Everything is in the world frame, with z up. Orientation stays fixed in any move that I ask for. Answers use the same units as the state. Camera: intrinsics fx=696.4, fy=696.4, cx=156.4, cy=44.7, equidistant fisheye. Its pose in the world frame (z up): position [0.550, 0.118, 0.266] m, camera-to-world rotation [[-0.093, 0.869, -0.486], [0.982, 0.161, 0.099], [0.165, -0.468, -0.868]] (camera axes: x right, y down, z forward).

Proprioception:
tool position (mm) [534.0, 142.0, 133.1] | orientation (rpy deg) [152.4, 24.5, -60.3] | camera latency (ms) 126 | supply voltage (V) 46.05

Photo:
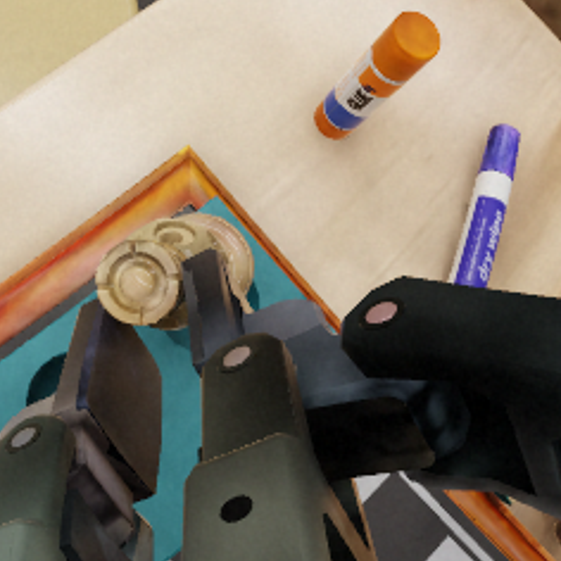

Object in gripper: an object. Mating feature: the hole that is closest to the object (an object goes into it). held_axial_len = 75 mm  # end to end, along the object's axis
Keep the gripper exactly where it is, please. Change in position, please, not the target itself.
[0.0, 0.0, 0.0]
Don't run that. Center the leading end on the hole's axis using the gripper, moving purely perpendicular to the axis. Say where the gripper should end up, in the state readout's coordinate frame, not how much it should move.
[540.5, 150.1, 133.1]
